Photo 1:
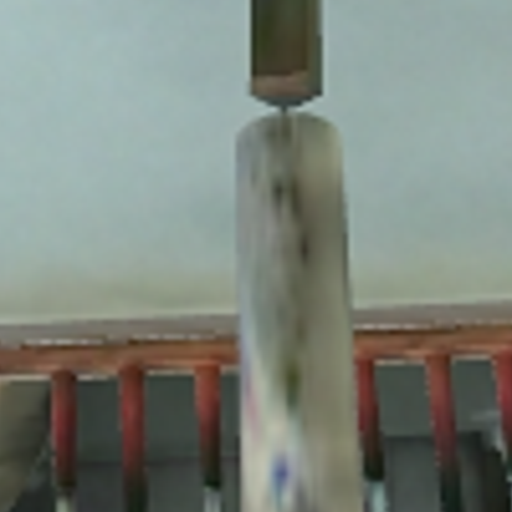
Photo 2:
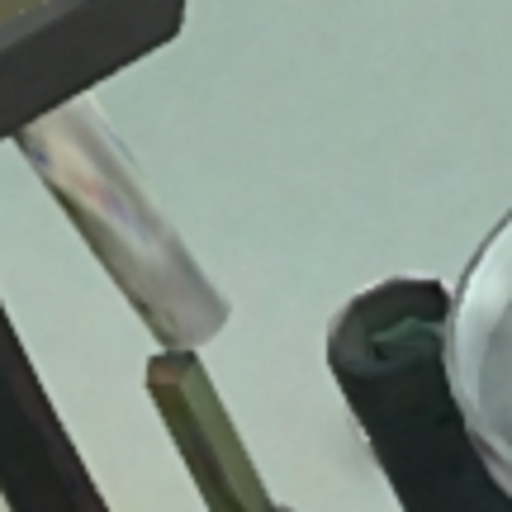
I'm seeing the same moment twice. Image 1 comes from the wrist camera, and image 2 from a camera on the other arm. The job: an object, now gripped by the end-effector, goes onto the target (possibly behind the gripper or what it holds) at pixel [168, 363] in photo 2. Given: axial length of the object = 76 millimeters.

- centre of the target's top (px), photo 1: [286, 95]
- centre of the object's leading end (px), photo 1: [288, 142]
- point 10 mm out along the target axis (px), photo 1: [288, 177]
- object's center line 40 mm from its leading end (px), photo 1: [300, 471]
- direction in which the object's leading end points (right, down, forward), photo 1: [-0.04, -0.92, 0.40]
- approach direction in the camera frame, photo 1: [-0.04, -0.96, 0.27]
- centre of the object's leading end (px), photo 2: [192, 319]
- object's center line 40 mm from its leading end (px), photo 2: [63, 133]
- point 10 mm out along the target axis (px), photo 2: [142, 314]
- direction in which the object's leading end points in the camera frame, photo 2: [0.50, 0.62, 0.60]
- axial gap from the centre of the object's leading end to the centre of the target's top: 2.3 mm
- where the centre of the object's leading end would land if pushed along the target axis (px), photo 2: [198, 330]
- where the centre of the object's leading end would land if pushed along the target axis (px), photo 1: [288, 124]

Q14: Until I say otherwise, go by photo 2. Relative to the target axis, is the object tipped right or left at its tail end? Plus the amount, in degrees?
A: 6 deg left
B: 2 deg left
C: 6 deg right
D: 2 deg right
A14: A

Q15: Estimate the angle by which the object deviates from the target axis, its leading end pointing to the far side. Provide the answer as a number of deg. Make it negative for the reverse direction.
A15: 4

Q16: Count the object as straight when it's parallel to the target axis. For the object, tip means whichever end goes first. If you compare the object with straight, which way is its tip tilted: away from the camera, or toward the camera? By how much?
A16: Away from the camera, 4 degrees

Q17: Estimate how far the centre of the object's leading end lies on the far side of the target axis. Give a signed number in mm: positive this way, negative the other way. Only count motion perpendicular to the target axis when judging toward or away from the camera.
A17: 4.0

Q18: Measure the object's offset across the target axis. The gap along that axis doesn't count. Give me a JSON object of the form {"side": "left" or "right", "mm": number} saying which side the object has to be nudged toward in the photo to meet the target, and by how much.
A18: {"side": "left", "mm": 6.1}

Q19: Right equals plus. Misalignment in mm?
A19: 6.1 mm
